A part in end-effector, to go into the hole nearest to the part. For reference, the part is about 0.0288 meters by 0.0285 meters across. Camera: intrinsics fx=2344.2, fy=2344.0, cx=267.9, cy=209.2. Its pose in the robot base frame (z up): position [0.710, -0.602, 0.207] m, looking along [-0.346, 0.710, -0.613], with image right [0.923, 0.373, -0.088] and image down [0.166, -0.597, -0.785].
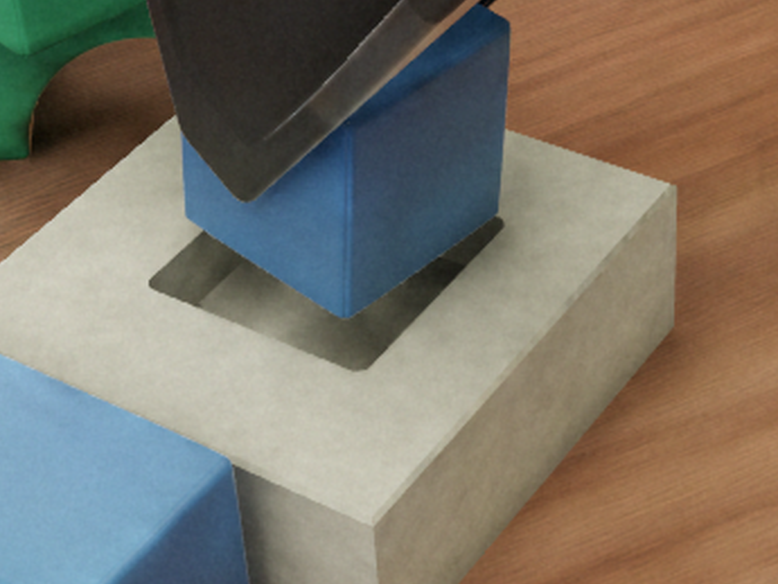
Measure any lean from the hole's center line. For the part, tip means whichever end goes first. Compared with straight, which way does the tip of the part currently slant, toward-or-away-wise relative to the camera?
Away from the camera

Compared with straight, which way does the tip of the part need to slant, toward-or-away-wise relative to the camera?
Toward the camera

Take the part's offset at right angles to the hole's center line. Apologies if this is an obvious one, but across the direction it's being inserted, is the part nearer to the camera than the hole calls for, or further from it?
further

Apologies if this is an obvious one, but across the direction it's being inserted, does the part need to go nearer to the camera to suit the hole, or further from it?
nearer

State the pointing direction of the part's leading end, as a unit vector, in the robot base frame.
[-0.09, 0.00, -1.00]

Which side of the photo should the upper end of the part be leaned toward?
The left.

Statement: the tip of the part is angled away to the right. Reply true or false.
false

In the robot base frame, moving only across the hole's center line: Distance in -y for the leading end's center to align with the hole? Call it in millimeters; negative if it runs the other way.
3.8

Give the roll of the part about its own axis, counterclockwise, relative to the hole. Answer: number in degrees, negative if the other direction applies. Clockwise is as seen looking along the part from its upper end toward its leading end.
-9.0

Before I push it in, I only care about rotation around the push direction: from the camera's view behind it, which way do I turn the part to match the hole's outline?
Counterclockwise

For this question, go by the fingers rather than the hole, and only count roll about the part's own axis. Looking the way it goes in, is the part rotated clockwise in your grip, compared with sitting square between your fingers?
Yes

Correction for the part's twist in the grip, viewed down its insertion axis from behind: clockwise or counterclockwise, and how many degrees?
Counterclockwise 6.4°

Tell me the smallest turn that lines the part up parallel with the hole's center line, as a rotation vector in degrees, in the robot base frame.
[0, -5, 0]

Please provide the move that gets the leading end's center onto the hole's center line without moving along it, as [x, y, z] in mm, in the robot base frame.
[-0.7, -3.8, 0.0]
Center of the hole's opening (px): (327, 253)
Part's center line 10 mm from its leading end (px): (342, 153)
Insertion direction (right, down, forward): [0.09, 0.79, 0.61]
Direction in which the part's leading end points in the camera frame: [0.01, 0.77, 0.64]
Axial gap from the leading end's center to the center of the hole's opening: 3.0 mm
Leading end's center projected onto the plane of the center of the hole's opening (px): (343, 235)
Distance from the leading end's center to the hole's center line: 3.9 mm
